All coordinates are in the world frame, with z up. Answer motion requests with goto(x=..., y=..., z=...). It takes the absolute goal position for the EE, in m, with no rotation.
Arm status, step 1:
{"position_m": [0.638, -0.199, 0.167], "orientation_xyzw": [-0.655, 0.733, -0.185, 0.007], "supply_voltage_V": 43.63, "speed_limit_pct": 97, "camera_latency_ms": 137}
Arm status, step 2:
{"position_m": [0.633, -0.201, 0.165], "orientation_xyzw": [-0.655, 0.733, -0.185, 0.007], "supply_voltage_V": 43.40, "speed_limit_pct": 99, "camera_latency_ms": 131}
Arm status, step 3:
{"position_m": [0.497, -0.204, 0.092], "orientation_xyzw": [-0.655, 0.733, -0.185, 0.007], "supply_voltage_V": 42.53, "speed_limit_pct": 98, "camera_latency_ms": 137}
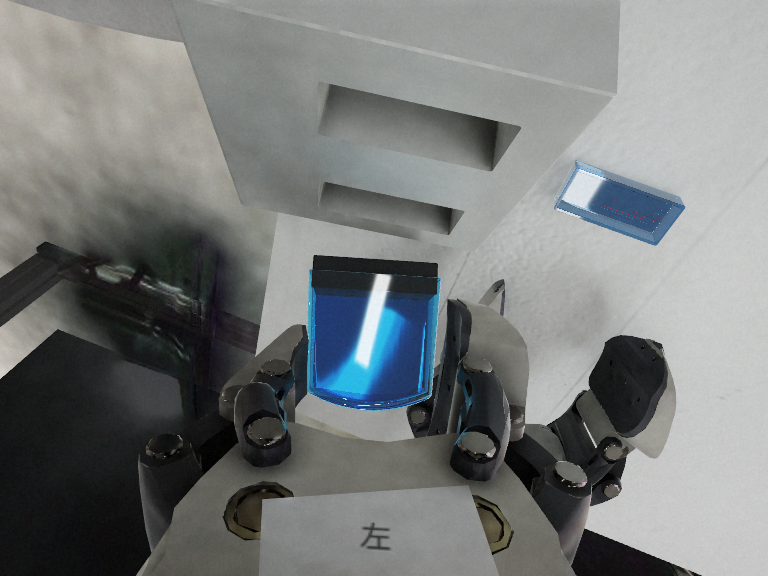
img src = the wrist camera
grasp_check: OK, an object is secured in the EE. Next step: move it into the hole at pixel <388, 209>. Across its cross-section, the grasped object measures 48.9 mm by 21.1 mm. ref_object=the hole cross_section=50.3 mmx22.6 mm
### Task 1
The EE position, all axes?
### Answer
[0.497, -0.204, 0.092]
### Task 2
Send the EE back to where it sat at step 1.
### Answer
goto(x=0.638, y=-0.199, z=0.167)
